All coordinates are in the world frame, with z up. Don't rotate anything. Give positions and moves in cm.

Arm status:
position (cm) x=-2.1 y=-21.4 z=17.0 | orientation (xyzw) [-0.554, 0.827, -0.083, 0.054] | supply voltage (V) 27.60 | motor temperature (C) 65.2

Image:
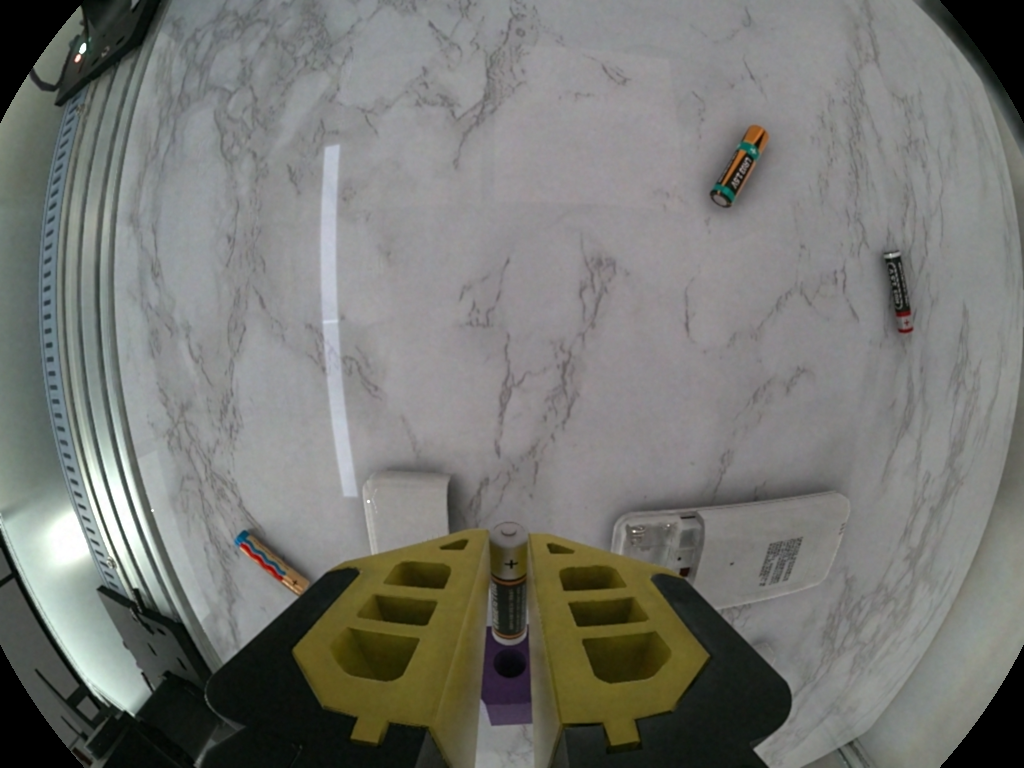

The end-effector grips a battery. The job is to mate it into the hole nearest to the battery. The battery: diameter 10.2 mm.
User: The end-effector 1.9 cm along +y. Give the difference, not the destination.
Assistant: x=0.0 y=1.9 z=0.0
